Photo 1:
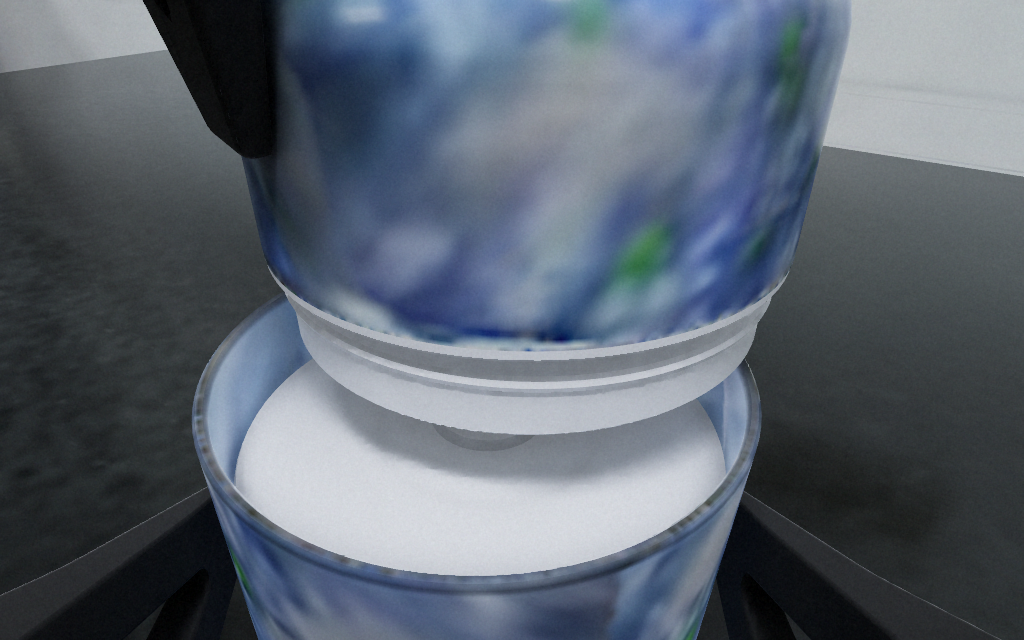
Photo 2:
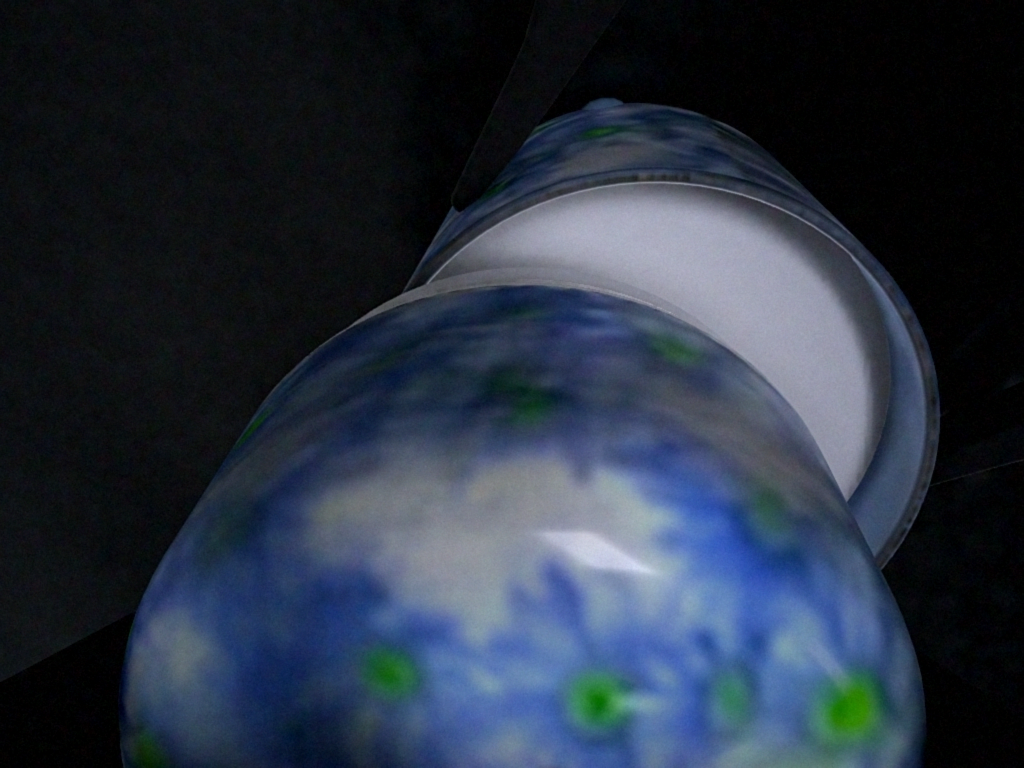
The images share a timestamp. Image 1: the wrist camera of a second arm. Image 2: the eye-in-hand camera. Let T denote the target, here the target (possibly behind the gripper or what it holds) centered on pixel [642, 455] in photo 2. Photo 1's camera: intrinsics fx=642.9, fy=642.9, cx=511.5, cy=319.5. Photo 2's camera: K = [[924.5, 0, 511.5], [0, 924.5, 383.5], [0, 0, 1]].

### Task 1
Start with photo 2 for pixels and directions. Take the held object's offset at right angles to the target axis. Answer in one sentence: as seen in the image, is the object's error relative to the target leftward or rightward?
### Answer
Its error is leftward.
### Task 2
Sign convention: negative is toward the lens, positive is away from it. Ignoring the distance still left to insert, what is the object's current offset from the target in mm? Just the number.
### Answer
9.2
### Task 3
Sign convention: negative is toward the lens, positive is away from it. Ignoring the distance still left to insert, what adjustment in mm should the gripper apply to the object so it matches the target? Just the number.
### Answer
-9.2
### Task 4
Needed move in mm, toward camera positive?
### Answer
9.2 mm
